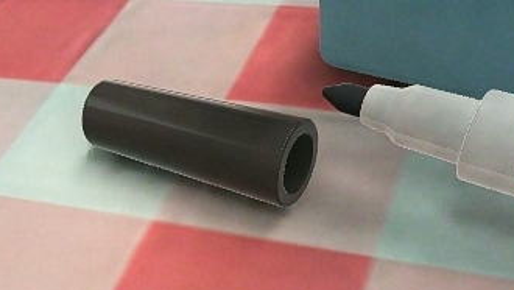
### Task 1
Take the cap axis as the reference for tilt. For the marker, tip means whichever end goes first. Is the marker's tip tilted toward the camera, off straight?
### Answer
Yes.
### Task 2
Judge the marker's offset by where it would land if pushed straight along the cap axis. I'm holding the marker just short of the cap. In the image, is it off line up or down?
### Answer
up
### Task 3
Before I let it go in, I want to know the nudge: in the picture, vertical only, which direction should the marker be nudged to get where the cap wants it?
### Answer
Down
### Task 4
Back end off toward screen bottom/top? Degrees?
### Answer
Toward screen bottom, 3°
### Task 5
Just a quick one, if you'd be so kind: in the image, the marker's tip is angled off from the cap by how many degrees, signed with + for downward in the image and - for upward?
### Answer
-3°
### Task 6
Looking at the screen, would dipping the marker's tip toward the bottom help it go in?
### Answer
Yes
